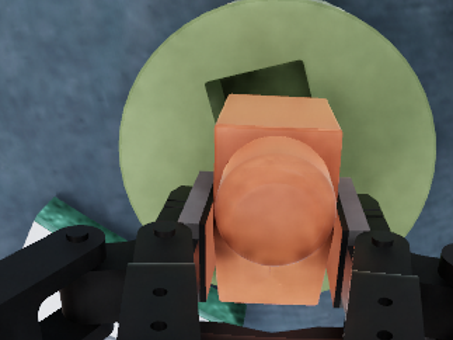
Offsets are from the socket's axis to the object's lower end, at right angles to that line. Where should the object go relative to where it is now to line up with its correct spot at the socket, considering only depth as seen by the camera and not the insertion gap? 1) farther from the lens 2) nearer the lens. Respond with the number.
2
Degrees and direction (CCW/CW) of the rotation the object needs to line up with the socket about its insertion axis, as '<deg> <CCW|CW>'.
16 CCW
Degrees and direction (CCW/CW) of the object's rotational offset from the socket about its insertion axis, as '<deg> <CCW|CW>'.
16 CW
